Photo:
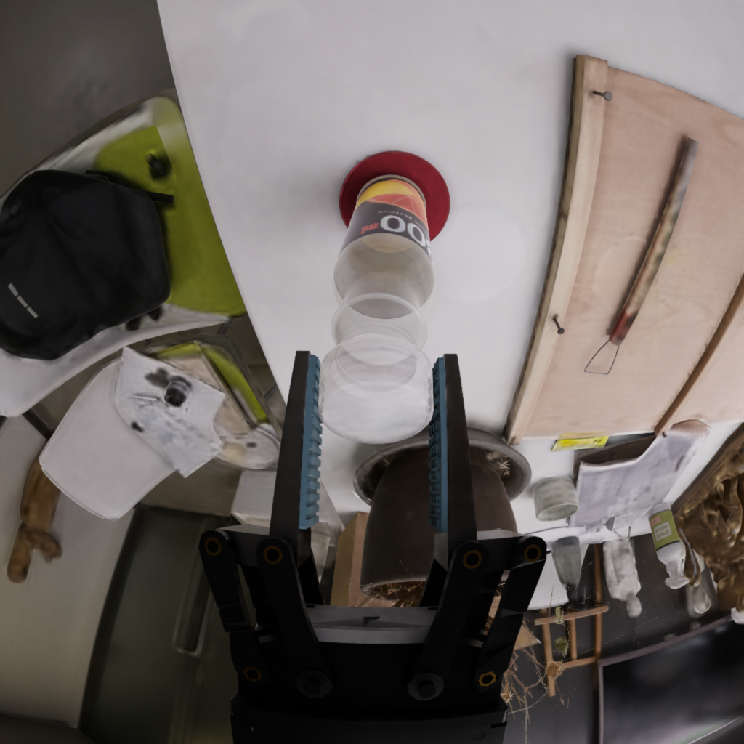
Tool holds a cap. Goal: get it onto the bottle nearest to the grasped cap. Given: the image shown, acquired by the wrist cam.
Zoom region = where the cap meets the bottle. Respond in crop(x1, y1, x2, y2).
crop(270, 270, 460, 460)
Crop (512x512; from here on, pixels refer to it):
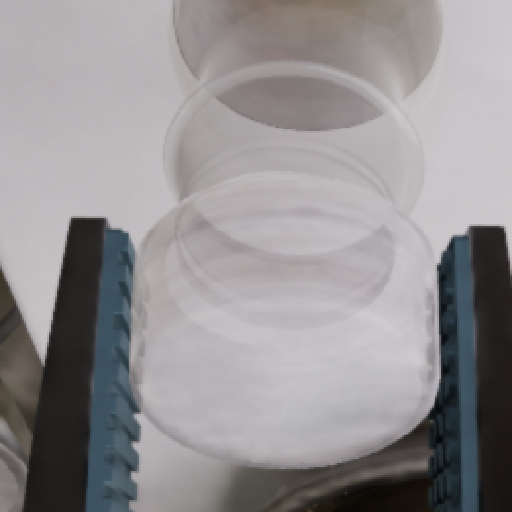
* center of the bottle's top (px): (285, 241)
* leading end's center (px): (285, 276)
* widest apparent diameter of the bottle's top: 224 px
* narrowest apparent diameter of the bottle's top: 162 px
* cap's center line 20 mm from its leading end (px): (285, 397)
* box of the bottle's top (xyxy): [175, 153, 399, 317]
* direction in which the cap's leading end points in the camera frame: [0.01, -0.76, 0.64]
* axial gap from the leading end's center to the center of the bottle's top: 9 mm
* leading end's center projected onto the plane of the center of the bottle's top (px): (289, 233)

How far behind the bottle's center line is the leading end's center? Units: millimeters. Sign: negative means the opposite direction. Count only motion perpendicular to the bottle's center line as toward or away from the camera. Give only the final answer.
-2

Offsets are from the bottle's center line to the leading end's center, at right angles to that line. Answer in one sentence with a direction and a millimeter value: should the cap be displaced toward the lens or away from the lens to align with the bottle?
It should be displaced 2 mm away from the lens.

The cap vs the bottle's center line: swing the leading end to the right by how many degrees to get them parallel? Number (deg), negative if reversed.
4.2

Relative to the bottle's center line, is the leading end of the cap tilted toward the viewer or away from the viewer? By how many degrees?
toward, 4.2 degrees

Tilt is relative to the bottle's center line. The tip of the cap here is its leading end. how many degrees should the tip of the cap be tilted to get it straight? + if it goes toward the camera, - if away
-4.2°
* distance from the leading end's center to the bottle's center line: 2 mm
